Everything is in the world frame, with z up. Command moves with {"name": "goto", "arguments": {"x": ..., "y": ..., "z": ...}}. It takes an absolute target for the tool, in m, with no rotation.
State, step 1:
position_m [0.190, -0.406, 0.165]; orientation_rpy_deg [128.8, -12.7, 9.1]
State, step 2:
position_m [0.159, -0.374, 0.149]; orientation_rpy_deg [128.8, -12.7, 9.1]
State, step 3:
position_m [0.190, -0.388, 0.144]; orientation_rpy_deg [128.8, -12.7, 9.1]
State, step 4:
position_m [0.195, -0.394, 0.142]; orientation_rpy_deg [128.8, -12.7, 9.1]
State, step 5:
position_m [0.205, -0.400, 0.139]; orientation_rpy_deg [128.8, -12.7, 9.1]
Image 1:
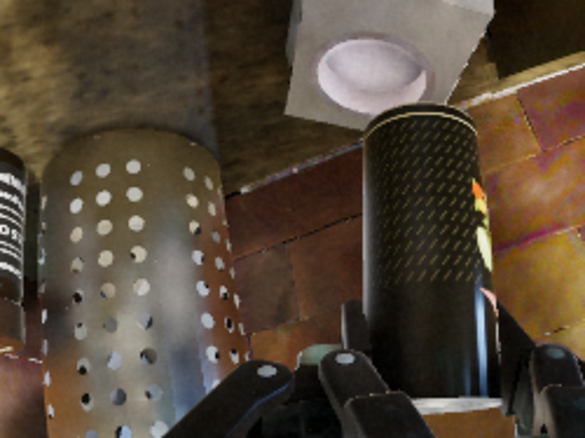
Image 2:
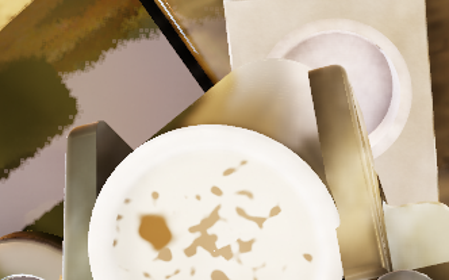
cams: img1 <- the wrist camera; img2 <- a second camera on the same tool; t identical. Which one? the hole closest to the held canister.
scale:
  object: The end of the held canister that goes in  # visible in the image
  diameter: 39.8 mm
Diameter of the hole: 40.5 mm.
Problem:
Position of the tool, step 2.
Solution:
[0.159, -0.374, 0.149]
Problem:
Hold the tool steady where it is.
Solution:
{"name": "goto", "arguments": {"x": 0.205, "y": -0.400, "z": 0.139}}
